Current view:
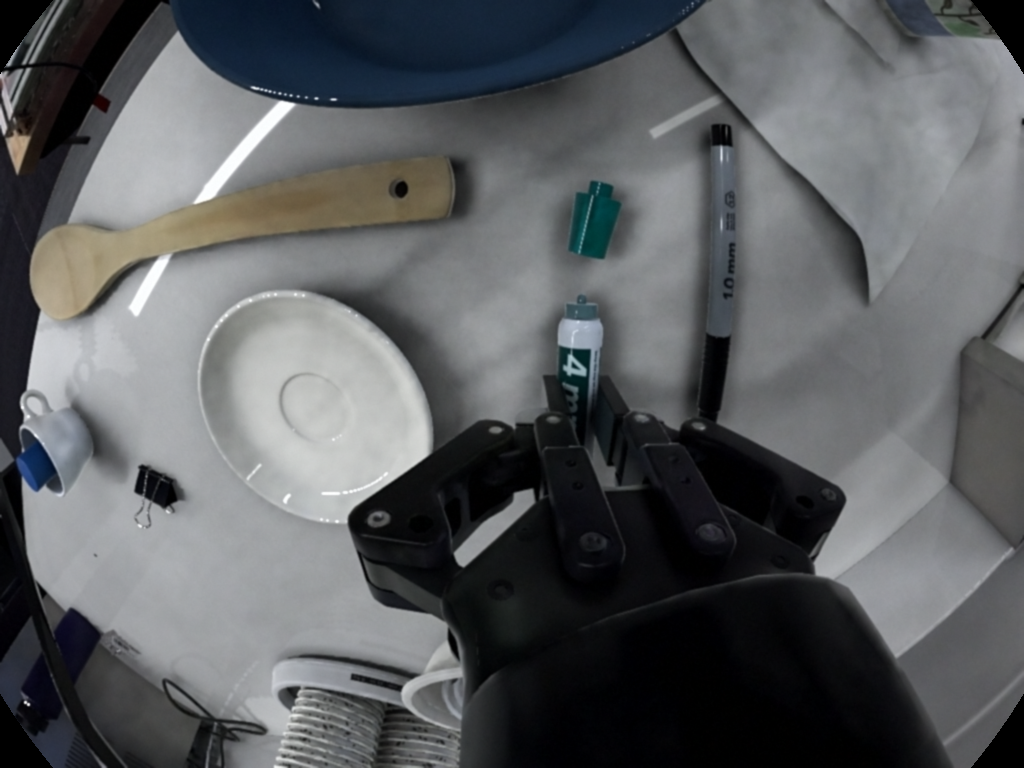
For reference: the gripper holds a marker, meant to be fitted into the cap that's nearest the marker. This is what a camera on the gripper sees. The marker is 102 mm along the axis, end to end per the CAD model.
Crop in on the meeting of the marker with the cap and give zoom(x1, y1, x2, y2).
zoom(460, 190, 680, 410)
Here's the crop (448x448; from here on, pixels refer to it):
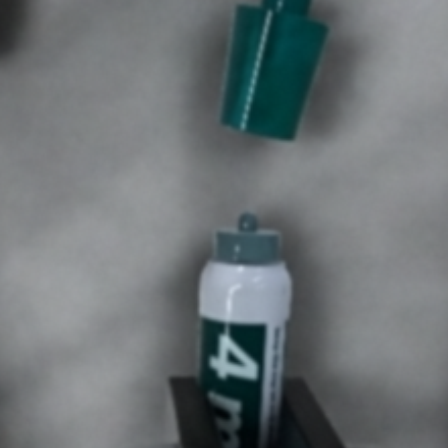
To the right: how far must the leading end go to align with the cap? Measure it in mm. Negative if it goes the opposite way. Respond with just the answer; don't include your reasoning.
-1.9
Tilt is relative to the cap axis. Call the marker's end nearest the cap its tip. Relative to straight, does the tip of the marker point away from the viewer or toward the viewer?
away
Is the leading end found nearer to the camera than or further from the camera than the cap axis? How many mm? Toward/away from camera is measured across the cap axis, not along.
Can't tell exactly from this view: probably between 8.0 mm nearer and 11.0 mm further. I'd look again from closer, or from another side.
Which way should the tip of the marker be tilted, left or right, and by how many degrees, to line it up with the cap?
Right, 12 degrees
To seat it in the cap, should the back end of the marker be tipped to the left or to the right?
left
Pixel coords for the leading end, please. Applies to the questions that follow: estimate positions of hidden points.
[248, 211]
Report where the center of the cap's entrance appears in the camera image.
[256, 131]
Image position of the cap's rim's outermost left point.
[221, 123]
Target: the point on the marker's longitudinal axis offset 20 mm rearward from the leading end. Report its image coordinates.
[244, 314]
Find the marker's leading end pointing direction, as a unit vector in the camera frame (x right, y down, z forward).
[0.01, -0.96, -0.28]
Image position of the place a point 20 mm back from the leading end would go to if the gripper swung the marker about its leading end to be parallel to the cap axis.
[224, 309]
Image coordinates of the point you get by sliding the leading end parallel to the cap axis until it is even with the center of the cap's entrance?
[267, 133]
